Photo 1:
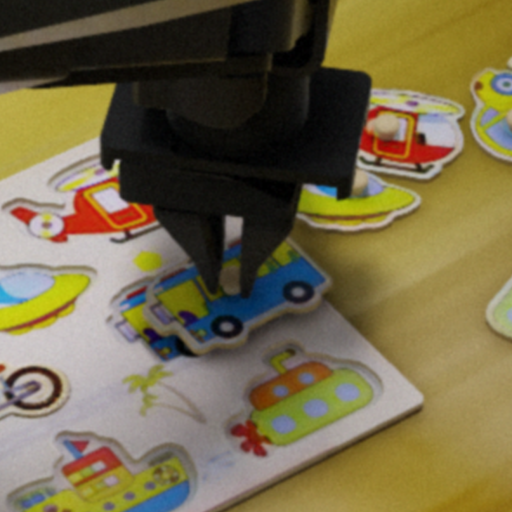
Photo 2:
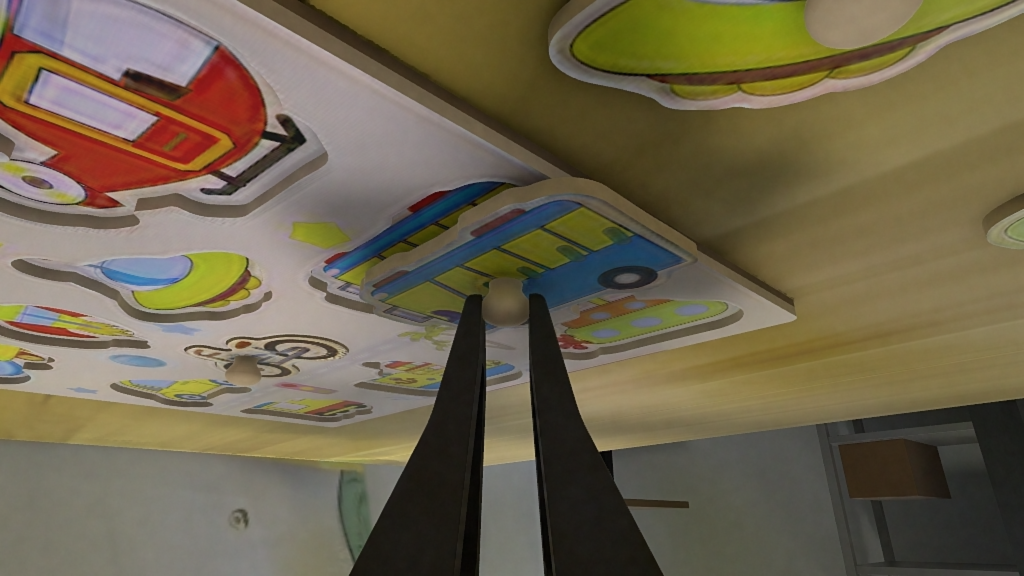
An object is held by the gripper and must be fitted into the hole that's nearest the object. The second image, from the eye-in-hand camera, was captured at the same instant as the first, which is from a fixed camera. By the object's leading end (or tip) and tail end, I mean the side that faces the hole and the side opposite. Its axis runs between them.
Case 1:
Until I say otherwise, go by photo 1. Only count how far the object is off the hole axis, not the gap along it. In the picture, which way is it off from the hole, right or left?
right

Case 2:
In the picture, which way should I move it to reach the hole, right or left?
left

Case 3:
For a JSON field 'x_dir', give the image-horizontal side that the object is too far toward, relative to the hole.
right

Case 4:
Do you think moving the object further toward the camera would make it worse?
No

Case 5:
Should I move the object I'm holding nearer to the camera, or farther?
I should move it nearer.

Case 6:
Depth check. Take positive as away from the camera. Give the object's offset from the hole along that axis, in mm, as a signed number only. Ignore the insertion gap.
+2
